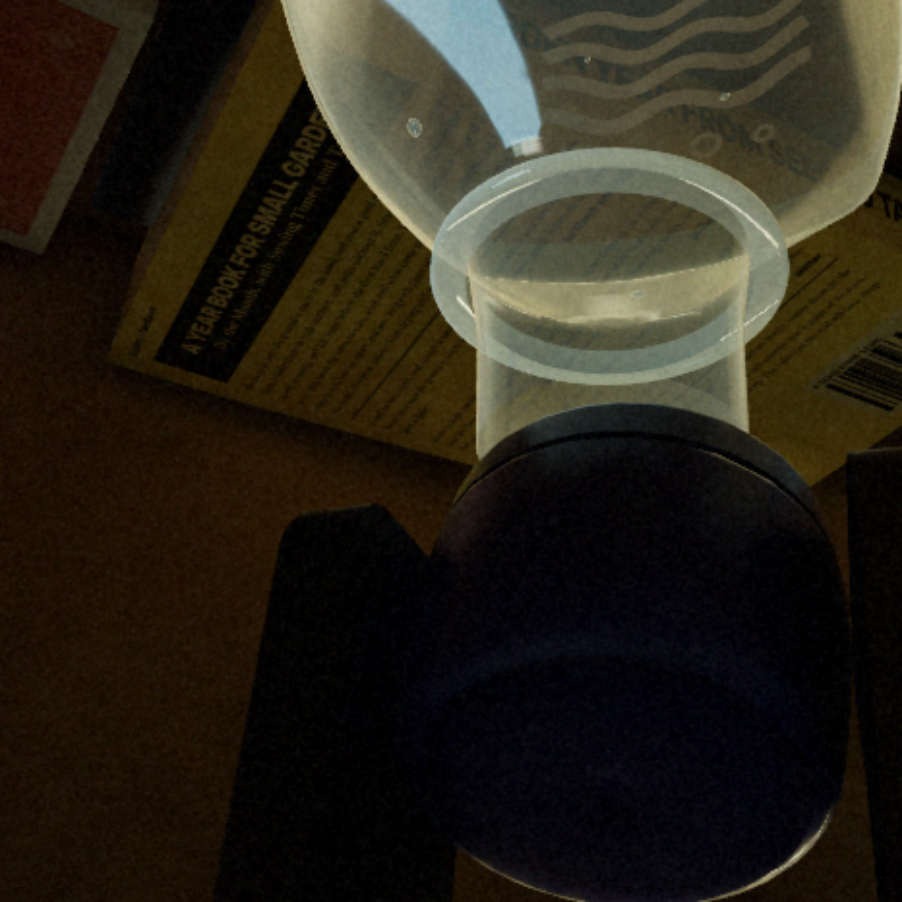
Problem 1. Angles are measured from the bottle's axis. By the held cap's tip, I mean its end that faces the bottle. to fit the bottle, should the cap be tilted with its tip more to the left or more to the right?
left
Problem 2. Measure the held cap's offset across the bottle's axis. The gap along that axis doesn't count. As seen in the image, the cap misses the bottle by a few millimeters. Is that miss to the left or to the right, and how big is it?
To the right, 2.0 mm
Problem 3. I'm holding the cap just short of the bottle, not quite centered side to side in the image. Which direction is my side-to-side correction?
Leftward.
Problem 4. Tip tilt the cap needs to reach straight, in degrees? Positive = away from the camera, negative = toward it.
-20°
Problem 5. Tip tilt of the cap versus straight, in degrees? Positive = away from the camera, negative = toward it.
+20°
